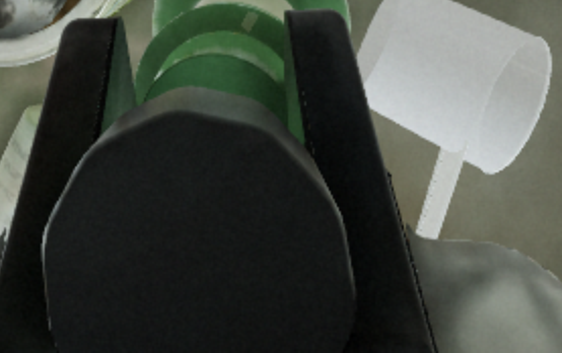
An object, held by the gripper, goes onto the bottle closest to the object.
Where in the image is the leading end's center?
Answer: (202, 213)

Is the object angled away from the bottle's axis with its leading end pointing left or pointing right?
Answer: left

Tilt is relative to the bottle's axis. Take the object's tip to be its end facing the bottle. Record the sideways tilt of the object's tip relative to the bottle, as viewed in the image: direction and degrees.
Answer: Left, 2°

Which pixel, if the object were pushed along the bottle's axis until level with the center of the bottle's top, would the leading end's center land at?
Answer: (224, 134)

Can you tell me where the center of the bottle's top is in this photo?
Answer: (216, 135)

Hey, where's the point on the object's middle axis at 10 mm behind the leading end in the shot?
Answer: (195, 255)

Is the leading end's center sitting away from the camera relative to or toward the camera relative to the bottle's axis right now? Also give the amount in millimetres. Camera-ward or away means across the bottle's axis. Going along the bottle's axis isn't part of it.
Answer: toward, 0.5 mm

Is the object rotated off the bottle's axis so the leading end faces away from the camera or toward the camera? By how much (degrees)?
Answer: away, 7°

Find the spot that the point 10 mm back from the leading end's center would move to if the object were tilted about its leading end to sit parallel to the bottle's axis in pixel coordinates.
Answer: (187, 270)

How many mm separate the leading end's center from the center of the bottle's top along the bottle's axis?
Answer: 22.0 mm

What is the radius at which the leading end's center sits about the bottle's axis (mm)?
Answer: 1.0 mm
